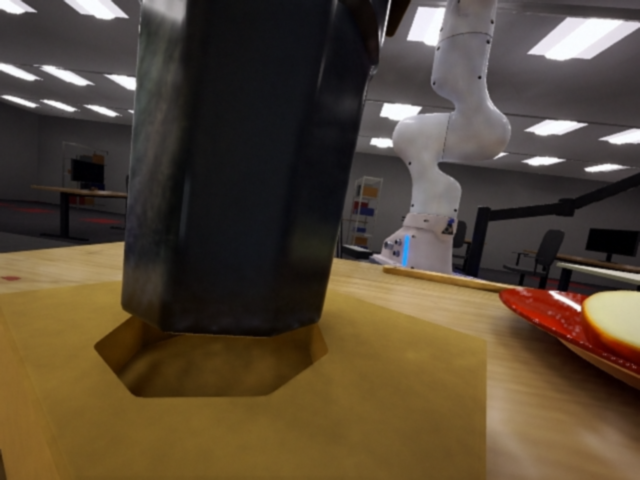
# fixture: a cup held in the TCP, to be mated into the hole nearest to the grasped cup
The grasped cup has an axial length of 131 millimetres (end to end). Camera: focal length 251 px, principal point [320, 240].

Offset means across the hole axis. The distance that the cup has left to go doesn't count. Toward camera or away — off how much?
4.0 mm away from the camera.
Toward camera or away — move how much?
4.0 mm toward the camera.
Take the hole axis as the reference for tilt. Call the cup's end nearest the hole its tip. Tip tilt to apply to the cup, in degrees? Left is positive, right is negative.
-2°
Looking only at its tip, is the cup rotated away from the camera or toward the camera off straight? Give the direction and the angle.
Toward the camera, 8°
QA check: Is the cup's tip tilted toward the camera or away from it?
The tip is tilted 8° toward the camera.
